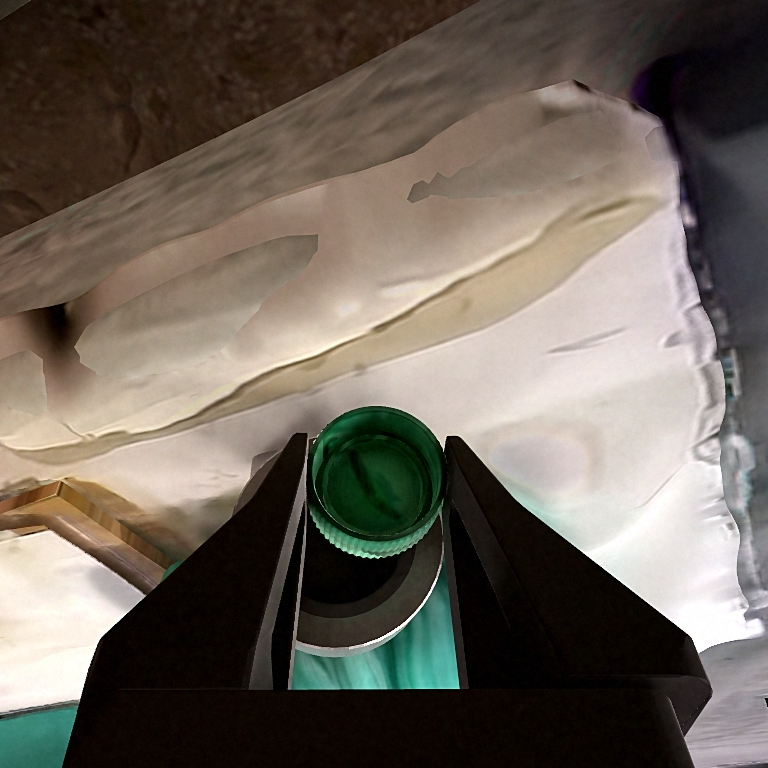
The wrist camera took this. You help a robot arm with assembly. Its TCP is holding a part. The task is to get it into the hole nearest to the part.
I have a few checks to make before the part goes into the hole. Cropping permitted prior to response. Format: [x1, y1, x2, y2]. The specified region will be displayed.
[230, 380, 530, 680]
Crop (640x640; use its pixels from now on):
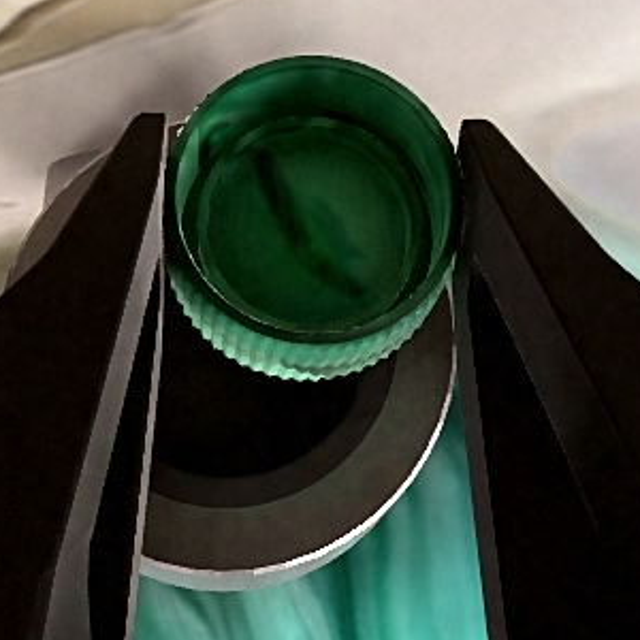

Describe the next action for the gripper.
Shift the part 8 mm left and 7 mm down in the image. Then push it straight in.

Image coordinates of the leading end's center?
x=305, y=239

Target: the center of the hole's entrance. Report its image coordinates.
x=229, y=330

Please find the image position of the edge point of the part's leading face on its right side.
x=446, y=242

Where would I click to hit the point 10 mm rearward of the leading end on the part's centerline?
x=311, y=213

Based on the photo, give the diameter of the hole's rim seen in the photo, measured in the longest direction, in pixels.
285

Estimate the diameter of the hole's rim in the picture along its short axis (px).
279

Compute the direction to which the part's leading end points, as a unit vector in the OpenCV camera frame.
[-0.07, 0.41, 0.91]

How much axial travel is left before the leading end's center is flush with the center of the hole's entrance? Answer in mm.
Unclear from nearly end-on: probably 11 to 30 mm. A look from the side would settle it.

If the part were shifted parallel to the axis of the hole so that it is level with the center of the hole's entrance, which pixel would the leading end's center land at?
x=300, y=270
